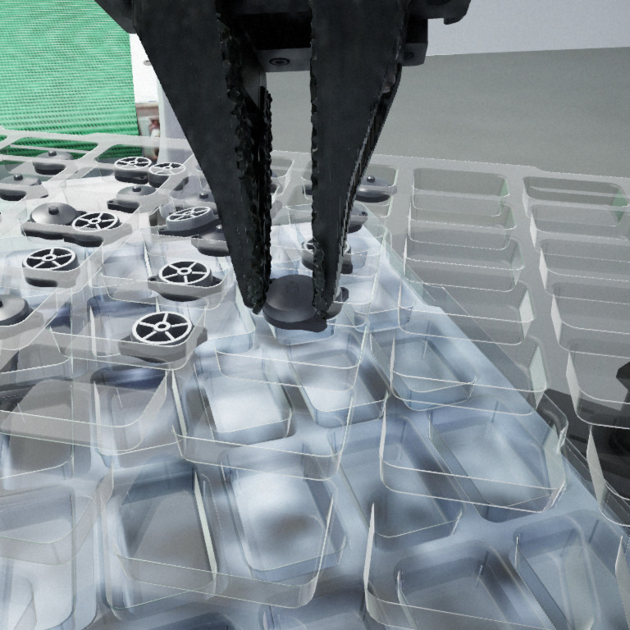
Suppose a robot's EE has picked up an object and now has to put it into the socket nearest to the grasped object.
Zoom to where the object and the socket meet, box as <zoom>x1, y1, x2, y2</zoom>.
<zoom>170, 190, 440, 460</zoom>
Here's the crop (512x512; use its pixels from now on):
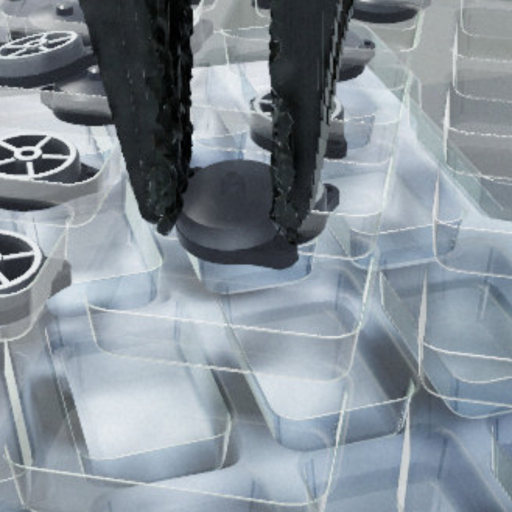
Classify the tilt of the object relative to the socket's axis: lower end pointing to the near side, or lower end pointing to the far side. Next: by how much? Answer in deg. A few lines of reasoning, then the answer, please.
If it were straight, the object would be seen about 58° from end-on
It's seen about 50° from end-on
Its top leans 58 - 50 = 8° to the near side, so its lower end points to the far side
Answer: Far side, 8°
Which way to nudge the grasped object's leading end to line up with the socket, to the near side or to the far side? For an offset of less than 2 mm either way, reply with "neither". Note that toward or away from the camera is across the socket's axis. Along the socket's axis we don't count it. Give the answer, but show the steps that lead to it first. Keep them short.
Lower end at [237, 222], socket at [232, 269]
Gap along the axis ≈ 5.7 mm
Pushed straight in, it lands at [237, 253]
Its miss has a component of 15.9 px to the far side
Scale that way ≈ 3.64 px/mm
Offset = 15.9 / 3.64 = 4.4 mm
Answer: Near side
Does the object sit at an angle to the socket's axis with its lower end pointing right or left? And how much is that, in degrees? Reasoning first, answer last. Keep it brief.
Lower end at [237, 222]
10 mm back along its center line: [230, 171]
If it were straight, that would be at [237, 166]
The difference has a component of 7.0 px left
At about 6.75 px/mm, that's 7.0 / 6.75 = 1.0 mm
Its top leans asin(1.0 / 10) = 6° that way, so its lower end points right
Answer: Right, 6°
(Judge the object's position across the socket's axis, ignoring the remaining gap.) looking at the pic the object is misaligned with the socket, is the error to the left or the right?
to the right
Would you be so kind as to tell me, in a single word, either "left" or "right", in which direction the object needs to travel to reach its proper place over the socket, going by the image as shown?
left
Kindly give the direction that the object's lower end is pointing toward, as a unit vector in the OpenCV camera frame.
[0.08, 0.75, 0.65]
